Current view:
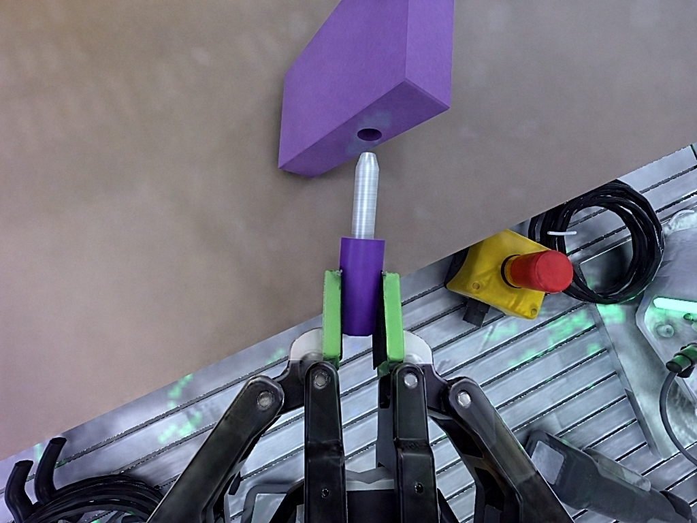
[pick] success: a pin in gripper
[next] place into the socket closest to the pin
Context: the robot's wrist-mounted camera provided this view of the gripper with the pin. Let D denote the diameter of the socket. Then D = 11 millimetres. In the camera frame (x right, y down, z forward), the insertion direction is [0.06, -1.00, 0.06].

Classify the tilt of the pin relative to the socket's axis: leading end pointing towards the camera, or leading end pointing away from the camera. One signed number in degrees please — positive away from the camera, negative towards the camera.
-10
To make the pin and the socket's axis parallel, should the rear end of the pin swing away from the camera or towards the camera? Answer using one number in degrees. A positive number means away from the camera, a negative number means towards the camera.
-10
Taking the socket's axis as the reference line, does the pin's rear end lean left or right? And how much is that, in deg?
left, 1°
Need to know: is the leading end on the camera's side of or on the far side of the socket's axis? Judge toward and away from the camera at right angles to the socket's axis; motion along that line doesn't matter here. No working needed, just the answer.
camera's side
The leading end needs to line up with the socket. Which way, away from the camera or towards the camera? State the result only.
away
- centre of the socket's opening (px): [369, 134]
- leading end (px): [368, 153]
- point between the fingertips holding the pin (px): [358, 280]
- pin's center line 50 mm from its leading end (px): [360, 268]
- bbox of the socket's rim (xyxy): [357, 128, 382, 141]
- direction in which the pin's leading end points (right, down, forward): [0.07, -0.99, -0.11]
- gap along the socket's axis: 9.7 mm
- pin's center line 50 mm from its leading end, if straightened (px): [362, 270]
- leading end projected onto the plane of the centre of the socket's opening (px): [369, 132]
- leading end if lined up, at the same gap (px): [368, 156]
